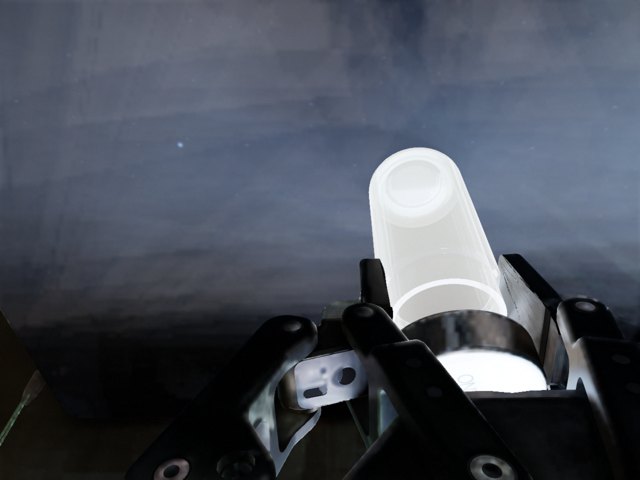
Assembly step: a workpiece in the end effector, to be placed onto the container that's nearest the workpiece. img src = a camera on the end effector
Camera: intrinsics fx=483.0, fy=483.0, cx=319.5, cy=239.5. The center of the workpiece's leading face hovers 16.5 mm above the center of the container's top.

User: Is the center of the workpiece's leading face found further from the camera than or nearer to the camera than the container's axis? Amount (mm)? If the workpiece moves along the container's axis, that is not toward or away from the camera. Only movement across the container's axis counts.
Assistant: 2.6 mm nearer
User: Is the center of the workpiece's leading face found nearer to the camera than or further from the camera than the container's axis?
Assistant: Nearer
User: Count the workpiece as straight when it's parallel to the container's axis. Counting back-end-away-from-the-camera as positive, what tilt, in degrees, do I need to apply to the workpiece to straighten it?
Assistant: -4 degrees
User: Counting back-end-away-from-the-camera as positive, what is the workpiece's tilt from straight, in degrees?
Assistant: 4 degrees
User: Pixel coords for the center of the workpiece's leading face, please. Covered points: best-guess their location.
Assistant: (455, 357)
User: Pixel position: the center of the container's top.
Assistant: (446, 322)
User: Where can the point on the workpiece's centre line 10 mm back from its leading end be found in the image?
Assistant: (462, 387)
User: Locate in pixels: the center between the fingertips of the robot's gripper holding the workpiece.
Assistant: (437, 282)
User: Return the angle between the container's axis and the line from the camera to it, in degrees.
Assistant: 48
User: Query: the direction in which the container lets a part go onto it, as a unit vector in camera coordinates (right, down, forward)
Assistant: [0.04, -0.60, 0.80]
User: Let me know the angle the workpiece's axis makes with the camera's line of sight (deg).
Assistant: 56
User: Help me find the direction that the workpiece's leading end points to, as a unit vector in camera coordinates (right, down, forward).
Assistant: [0.02, -0.65, 0.76]
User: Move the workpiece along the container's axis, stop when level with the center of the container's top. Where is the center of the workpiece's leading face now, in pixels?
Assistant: (446, 316)
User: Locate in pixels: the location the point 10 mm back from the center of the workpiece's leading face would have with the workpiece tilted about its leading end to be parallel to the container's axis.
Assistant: (462, 386)
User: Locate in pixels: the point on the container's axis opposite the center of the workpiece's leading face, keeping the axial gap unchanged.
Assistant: (456, 363)
